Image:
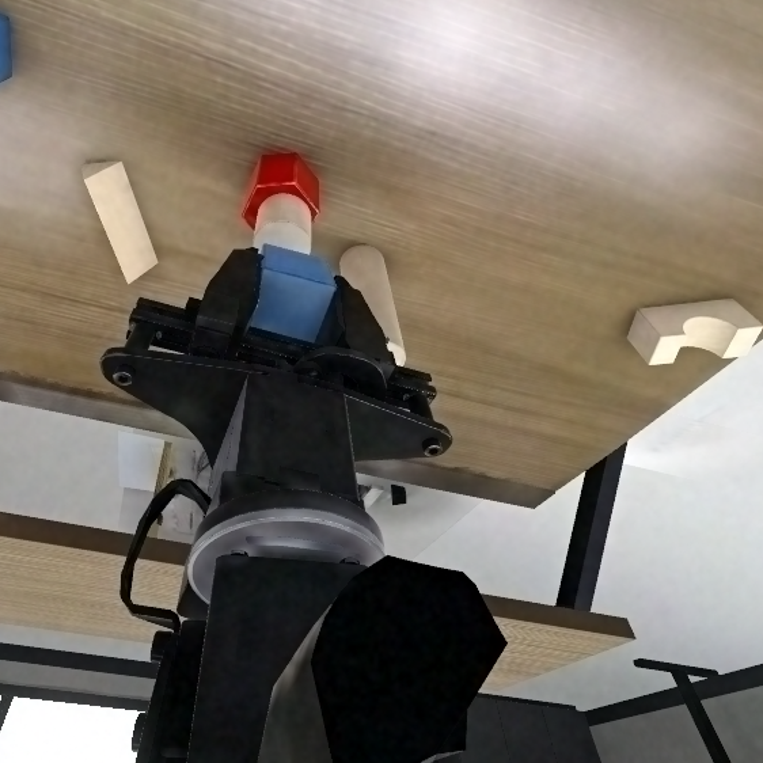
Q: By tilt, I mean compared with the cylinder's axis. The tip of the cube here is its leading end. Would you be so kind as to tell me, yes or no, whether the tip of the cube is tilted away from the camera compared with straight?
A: Yes

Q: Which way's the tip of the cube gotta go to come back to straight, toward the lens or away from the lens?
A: Toward

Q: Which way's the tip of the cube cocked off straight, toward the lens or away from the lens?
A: Away

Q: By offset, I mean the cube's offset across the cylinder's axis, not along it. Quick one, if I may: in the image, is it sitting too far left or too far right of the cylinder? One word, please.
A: right

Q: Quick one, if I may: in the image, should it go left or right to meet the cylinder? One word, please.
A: left

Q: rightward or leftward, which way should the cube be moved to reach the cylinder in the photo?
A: leftward

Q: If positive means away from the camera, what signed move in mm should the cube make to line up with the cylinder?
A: +5 mm

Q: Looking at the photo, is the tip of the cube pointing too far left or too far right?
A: It's pointing too far left.

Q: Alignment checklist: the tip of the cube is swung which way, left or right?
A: left

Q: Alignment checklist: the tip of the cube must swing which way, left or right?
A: right
